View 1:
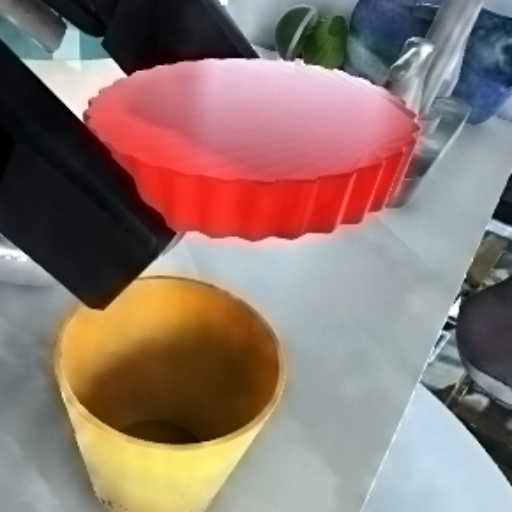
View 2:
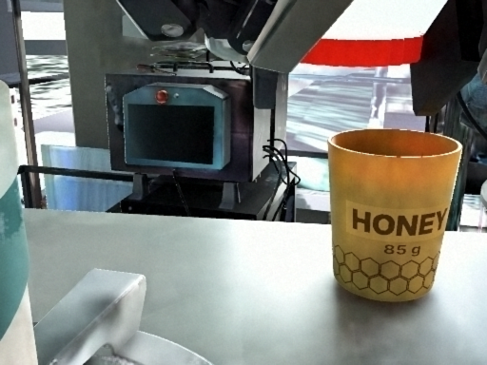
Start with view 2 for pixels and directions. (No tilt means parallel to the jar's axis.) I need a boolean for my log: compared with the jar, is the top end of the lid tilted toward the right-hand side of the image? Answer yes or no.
yes

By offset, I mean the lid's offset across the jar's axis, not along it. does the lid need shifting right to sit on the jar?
yes

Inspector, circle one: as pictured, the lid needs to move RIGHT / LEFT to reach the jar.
Right

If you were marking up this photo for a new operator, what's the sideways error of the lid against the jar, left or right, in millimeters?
Left, 18.8 mm

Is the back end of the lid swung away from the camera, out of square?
No

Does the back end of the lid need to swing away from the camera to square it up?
Yes
